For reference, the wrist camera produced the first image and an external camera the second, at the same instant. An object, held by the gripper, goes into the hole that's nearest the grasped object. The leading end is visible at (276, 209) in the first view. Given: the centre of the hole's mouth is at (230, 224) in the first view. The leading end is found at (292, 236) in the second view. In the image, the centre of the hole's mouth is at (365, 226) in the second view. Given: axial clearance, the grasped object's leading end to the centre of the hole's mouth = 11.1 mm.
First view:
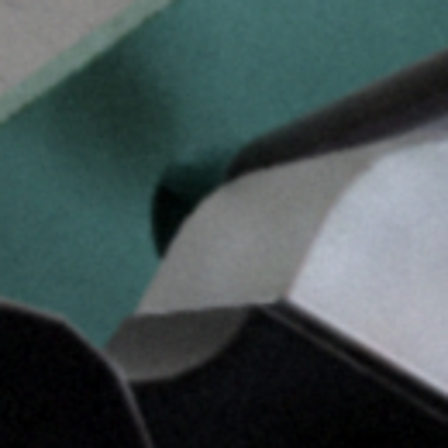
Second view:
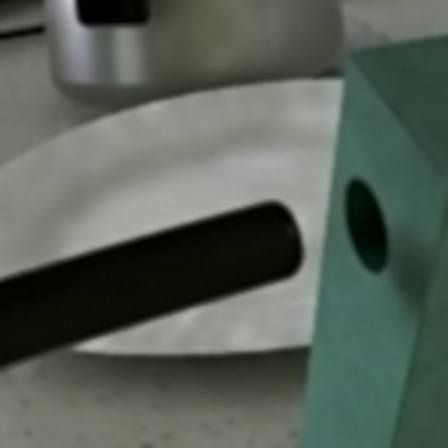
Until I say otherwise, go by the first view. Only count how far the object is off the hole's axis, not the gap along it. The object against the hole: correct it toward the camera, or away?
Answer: away
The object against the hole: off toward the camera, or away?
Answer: toward the camera
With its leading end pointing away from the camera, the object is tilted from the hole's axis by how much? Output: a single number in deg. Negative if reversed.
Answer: 0.7
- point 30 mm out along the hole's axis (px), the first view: (443, 147)
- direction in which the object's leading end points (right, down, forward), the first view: [-0.49, 0.30, 0.82]
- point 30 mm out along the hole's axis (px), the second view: (150, 283)
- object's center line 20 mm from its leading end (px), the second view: (144, 278)
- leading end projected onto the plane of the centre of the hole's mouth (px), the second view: (369, 216)
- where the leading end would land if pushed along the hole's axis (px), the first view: (205, 234)
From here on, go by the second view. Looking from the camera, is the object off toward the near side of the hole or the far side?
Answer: Near side
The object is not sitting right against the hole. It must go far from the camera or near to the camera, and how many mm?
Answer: Far from the camera, by 2.1 mm.
